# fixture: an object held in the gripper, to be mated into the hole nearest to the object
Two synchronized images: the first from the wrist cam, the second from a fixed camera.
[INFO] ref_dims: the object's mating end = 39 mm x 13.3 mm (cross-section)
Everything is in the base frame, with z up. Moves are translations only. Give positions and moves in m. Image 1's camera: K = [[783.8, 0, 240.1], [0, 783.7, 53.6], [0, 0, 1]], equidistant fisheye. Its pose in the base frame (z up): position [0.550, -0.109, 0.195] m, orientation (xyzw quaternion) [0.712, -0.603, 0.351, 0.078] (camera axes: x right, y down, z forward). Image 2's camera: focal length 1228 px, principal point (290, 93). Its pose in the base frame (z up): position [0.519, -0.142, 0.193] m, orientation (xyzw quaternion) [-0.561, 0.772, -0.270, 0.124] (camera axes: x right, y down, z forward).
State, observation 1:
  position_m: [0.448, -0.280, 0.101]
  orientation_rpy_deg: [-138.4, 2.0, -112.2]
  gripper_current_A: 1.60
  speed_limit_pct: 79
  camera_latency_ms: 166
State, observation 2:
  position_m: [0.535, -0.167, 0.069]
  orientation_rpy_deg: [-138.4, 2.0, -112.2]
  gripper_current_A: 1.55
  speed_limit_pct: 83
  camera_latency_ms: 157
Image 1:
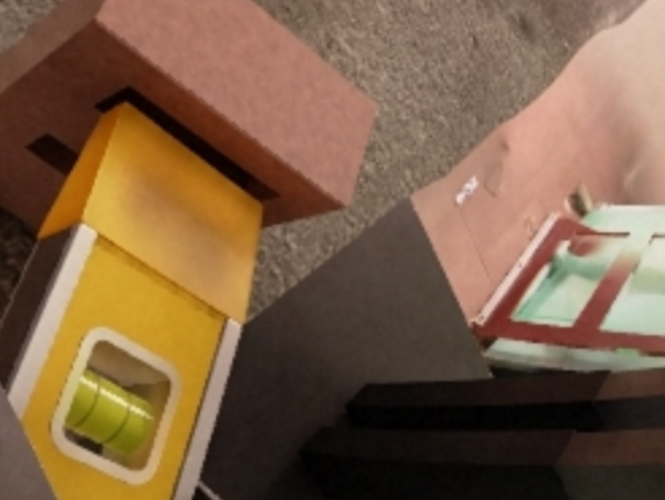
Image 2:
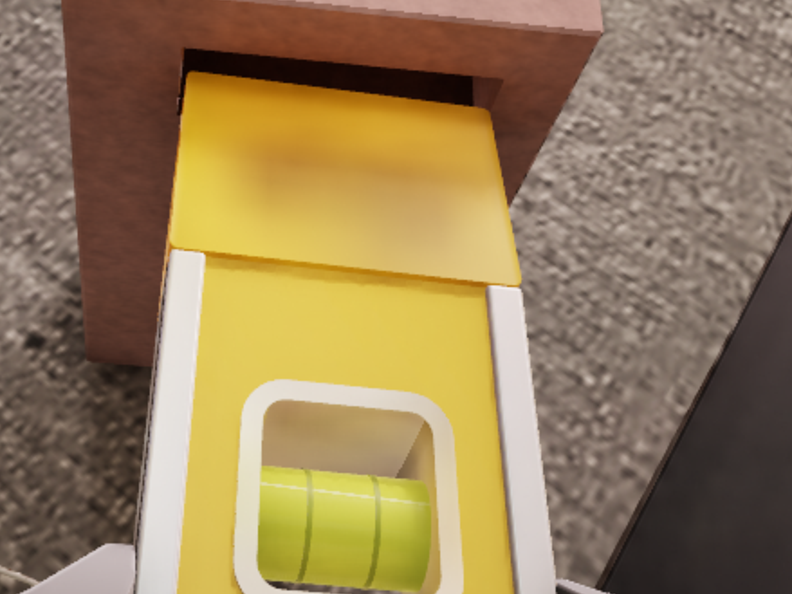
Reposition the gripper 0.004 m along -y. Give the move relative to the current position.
[0.000, -0.004, 0.000]

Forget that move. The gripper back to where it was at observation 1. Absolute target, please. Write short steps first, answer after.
Now at [0.535, -0.167, 0.069]
Move by [-0.087, -0.113, 0.032]
x: 0.535 - 0.087 = 0.448
y: -0.167 - 0.113 = -0.280
z: 0.069 + 0.032 = 0.101
Answer: [0.448, -0.280, 0.101]
